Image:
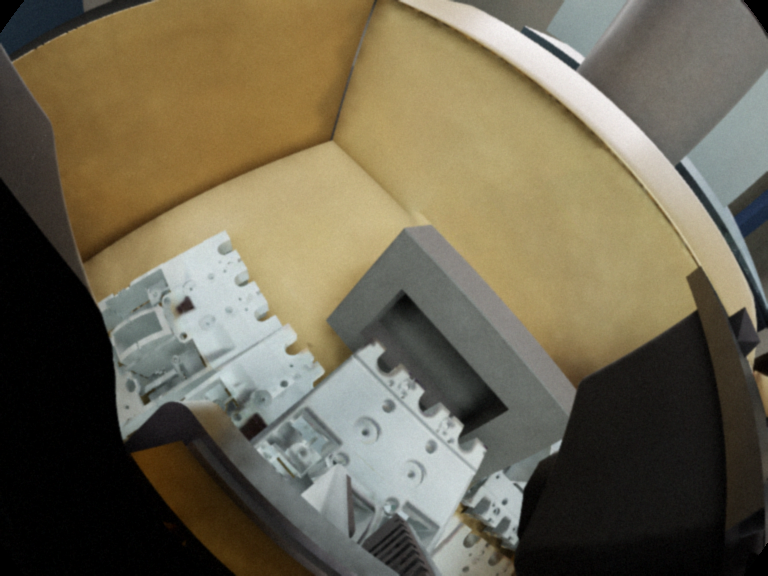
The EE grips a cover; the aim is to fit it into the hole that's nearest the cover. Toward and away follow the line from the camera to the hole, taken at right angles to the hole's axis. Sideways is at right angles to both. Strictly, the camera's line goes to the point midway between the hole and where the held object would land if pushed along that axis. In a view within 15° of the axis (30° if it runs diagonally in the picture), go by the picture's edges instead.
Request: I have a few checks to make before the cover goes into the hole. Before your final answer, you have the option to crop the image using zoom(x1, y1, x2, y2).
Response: zoom(270, 230, 600, 560)
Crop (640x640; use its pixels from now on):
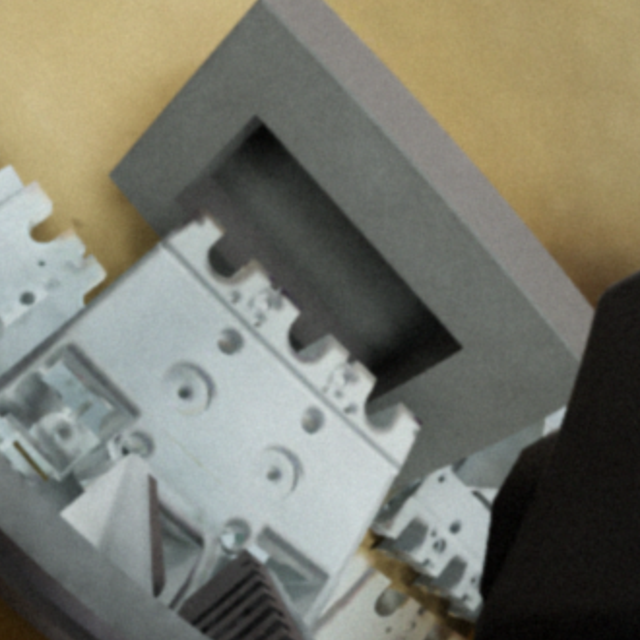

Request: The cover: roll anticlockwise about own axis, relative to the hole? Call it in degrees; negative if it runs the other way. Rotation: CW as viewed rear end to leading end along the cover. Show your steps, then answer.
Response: Across its leading end, its midline runs from (172, 237) to (377, 438)
Matched to the hole, that would run from (173, 235) to (375, 439)
So it's rolled about 1° anticlockwise
Final answer: 1

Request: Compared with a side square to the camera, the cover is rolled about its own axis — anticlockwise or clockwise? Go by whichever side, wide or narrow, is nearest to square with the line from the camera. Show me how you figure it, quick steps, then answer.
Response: Across its leading end, its midline runs from (172, 237) to (377, 438)
Square to the camera, that would run from (160, 256) to (398, 427)
So it's rolled about 14° clockwise
Final answer: clockwise

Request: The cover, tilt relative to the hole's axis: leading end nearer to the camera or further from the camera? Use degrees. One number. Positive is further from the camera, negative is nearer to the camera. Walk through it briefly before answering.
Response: Leading end at (277, 344)
30 mm back along its center line: (211, 428)
If it were straight, that would be at (221, 416)
The difference has a component of 18.5 px further from the camera
At about 2.94 px/mm, that's 18.5 / 2.94 = 6.3 mm
Its rear end leans asin(6.3 / 30) = 12° that way, so its leading end points nearer to the camera
Final answer: -12

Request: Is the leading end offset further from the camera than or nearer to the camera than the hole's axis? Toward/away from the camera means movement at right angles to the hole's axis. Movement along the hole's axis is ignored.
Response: further

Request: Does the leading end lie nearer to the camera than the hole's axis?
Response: no
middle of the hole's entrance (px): (313, 273)
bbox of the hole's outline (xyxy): [173, 114, 463, 407]
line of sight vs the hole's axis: 34 degrees
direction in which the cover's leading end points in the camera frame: [0.54, -0.38, 0.75]
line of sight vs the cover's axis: 53 degrees
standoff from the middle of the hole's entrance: 14.4 mm
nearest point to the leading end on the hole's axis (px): (292, 300)
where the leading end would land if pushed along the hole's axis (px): (299, 316)
